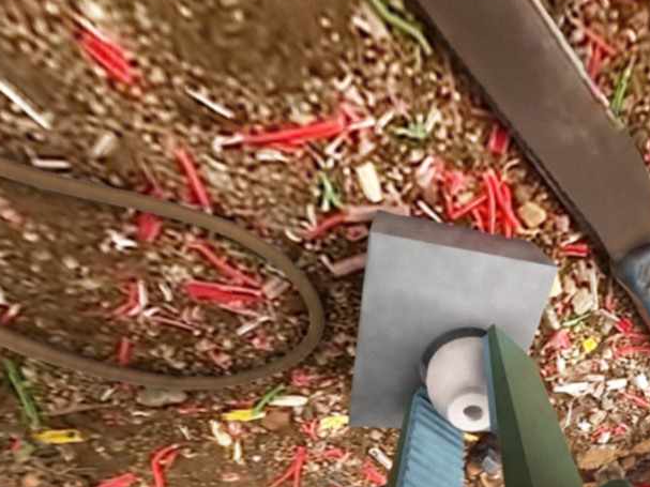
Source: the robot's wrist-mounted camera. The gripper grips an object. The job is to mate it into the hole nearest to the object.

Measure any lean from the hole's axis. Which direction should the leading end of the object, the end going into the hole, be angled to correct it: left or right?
left

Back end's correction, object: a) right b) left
a

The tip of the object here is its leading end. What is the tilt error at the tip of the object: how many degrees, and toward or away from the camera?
2.2° away from the camera

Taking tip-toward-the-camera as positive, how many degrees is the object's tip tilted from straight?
-2.2 degrees

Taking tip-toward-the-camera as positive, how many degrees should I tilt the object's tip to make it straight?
2.2 degrees

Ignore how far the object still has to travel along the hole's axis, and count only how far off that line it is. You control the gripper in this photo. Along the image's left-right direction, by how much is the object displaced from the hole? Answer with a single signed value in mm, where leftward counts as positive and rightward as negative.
-2 mm

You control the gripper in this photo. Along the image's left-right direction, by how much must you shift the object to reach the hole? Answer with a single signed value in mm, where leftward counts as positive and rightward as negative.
+2 mm

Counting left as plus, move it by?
2 mm

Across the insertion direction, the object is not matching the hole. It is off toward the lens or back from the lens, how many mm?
Back from the lens, 1 mm.
